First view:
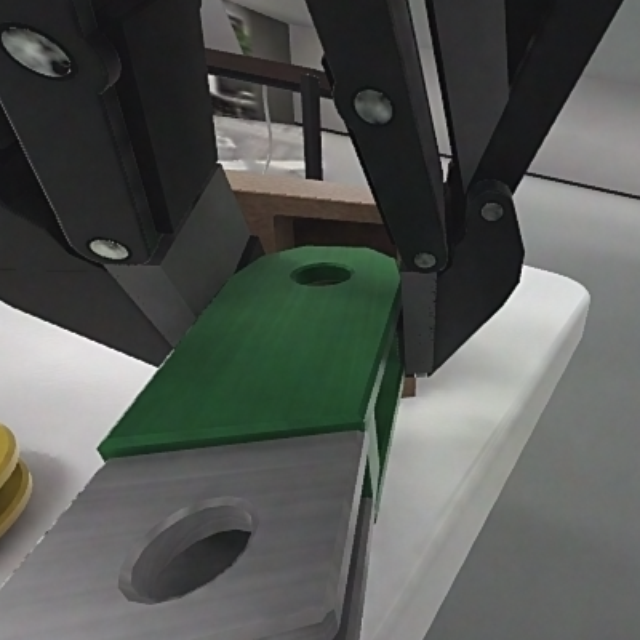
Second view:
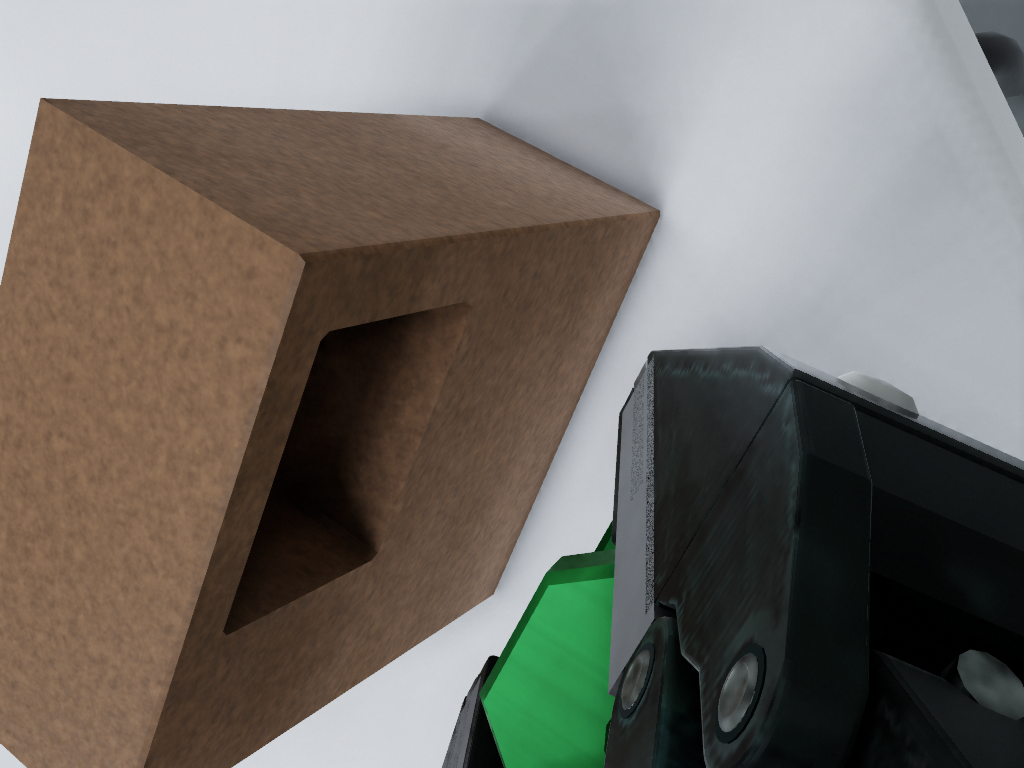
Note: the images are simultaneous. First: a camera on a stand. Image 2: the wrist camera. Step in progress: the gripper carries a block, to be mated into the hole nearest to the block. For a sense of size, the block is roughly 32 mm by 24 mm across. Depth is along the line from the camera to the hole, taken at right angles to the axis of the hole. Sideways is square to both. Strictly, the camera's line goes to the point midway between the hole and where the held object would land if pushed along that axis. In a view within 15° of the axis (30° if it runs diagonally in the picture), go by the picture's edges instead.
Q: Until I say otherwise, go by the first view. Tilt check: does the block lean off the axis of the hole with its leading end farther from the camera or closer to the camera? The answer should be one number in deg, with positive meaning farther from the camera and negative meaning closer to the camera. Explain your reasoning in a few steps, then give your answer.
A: If it were straight, the block would be seen about 23° from end-on
It's seen about 30° from end-on
Its rear end leans 30 - 23 = 7° farther from the camera, so its leading end points closer to the camera
Answer: -7
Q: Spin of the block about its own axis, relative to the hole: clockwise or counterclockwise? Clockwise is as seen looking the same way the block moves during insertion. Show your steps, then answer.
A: Across its leading end, its midline runs from (305, 288) to (379, 288)
Matched to the hole, that would run from (305, 286) to (379, 290)
So it's rolled about 4° counterclockwise
Answer: counterclockwise
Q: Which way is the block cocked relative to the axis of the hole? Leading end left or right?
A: right
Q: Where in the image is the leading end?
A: (343, 288)
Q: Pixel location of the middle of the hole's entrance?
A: (341, 259)
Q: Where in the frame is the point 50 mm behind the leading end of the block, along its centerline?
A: (282, 440)
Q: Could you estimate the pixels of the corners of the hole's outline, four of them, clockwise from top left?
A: (272, 214), (399, 225), (397, 296), (279, 295)
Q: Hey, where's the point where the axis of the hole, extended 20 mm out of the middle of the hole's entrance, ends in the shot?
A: (333, 283)
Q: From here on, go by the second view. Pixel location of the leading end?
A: (566, 577)
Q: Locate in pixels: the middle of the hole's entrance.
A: (353, 462)
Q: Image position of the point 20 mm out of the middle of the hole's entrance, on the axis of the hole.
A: (516, 572)
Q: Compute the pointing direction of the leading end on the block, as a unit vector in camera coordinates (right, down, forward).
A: [-0.81, -0.53, 0.24]
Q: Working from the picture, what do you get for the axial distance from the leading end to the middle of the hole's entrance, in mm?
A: 24.5 mm
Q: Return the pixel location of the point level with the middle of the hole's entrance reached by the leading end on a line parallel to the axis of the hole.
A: (359, 440)
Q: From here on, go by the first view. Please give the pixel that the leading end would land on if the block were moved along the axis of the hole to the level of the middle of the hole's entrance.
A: (351, 258)
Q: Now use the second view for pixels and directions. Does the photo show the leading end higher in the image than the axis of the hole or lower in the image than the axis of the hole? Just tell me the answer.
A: higher
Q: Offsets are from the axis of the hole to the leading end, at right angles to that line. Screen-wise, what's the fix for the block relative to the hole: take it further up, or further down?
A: Take it further down on the screen.
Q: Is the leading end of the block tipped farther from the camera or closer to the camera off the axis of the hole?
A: closer
